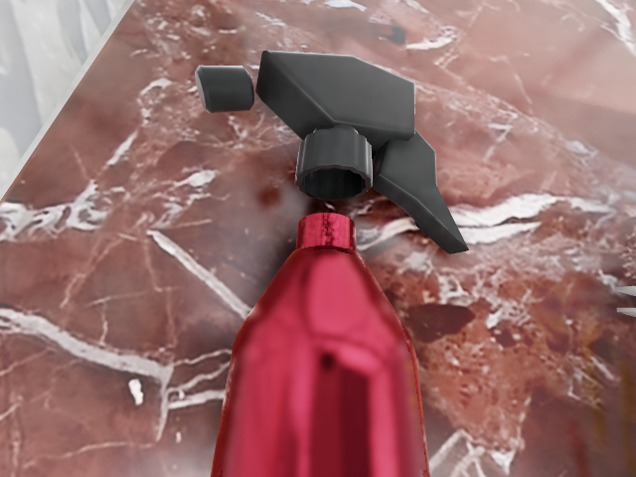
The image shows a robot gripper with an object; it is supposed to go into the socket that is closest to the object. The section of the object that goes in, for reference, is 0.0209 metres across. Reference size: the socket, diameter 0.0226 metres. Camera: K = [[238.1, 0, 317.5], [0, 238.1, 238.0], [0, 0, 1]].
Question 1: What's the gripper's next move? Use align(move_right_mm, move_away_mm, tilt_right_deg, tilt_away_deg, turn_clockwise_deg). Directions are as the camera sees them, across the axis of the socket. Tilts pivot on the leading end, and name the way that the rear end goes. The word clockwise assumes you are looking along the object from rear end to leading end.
align(1.9, -5.5, -1, 9, 0)
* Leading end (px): (326, 227)
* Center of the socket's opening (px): (333, 185)
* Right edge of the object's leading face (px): (355, 228)
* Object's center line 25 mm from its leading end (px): (324, 296)
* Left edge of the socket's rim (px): (301, 184)
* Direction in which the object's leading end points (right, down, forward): [0.04, -0.91, 0.41]
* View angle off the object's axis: 63°
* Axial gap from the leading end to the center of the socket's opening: 14.0 mm
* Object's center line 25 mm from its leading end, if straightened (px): (323, 297)
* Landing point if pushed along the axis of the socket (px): (328, 192)
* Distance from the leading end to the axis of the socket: 5.8 mm
